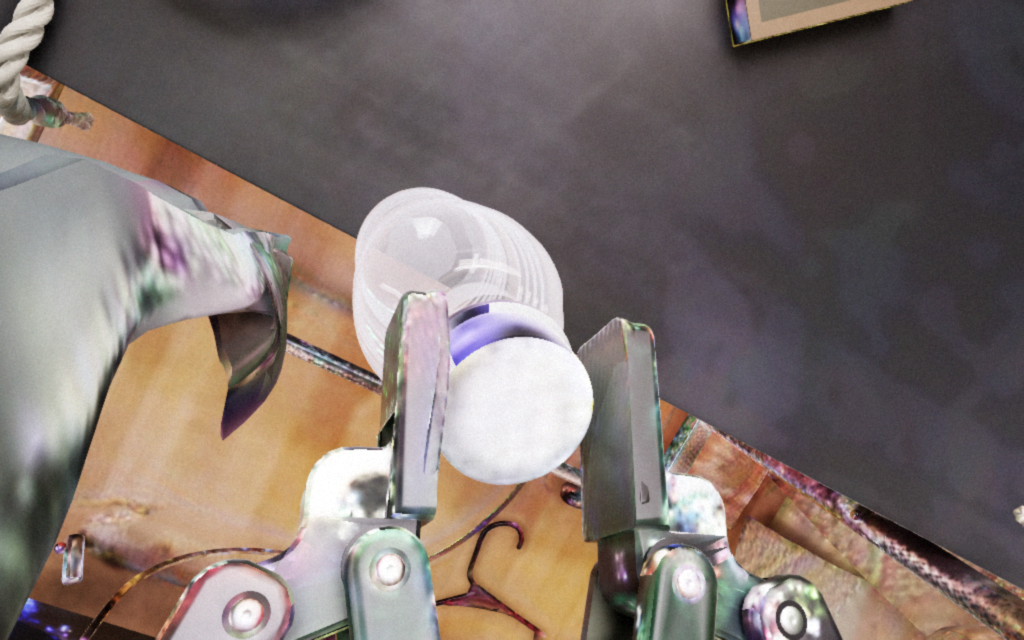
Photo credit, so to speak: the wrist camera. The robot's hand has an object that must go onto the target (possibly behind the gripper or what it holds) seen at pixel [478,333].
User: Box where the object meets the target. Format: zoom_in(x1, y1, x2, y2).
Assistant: zoom_in(300, 290, 590, 580)
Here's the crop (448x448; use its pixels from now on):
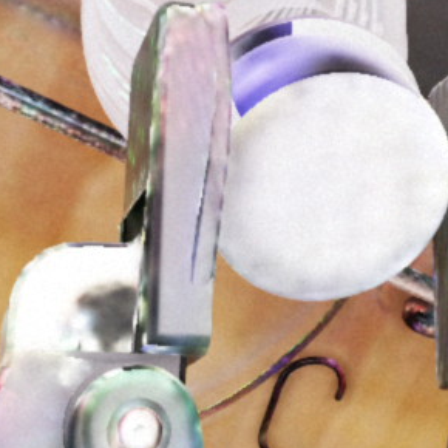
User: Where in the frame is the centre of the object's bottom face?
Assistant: x=300, y=130
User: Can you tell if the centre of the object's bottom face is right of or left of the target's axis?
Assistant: left
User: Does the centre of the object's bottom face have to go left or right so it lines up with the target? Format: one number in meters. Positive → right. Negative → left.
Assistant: 0.0032
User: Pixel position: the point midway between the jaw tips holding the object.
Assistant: x=341, y=53
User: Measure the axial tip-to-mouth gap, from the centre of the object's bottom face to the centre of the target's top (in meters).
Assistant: 0.0404 m
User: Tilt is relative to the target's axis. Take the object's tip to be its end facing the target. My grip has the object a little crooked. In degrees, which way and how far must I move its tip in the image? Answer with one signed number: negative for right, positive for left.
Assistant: -2°
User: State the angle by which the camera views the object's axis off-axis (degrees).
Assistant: 27°
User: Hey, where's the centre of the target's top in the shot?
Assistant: x=276, y=66
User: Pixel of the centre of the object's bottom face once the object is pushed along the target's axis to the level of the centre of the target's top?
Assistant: x=257, y=63
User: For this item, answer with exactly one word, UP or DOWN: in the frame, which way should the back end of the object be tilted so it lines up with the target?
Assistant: UP
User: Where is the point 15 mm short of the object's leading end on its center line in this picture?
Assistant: x=326, y=182
